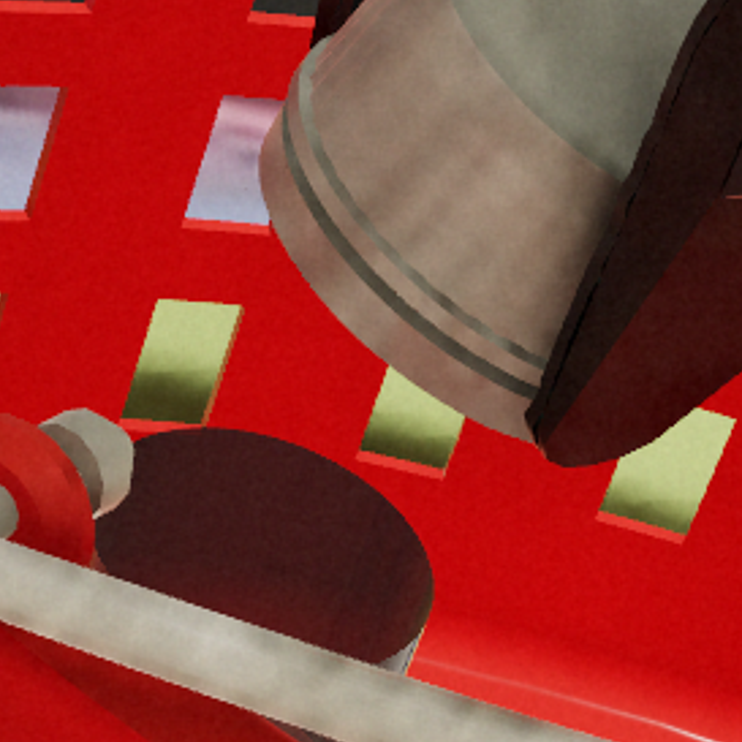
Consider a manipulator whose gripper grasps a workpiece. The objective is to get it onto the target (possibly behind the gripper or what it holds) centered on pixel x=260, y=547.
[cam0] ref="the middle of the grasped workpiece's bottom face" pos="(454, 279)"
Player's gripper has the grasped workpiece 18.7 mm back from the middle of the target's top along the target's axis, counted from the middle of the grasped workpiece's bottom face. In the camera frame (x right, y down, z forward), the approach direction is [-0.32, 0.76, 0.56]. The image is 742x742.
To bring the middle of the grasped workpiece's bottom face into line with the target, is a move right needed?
no

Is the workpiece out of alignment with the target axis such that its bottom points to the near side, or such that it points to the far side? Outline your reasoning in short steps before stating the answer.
If it were straight, the workpiece would be seen about 54° from end-on
It's seen about 62° from end-on
Its upper end leans 62 - 54 = 8° to the far side, so its bottom points to the near side
Final answer: near side

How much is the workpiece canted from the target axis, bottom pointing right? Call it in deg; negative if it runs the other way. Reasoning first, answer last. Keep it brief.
Bottom at (454, 279)
10 mm back along its center line: (549, 163)
If it were straight, that would be at (504, 152)
The difference has a component of 46.2 px right
At about 16.9 px/mm, that's 46.2 / 16.9 = 2.7 mm
Its upper end leans asin(2.7 / 10) = 16° that way, so its bottom points left
Final answer: -16

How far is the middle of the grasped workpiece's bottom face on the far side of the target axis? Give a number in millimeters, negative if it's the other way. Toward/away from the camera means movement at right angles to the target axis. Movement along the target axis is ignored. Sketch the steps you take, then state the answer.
Bottom at (454, 279), target at (260, 547)
Gap along the axis ≈ 18.7 mm
Pushed straight on, it lands at (363, 511)
Its miss has a component of 71.1 px to the far side
Scale that way ≈ 10.15 px/mm
Offset = 71.1 / 10.15 = 7.0 mm
Final answer: +7.0
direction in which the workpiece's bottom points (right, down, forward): [-0.58, 0.69, 0.43]
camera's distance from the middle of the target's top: 66.3 cm
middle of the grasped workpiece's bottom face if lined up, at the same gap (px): (350, 314)
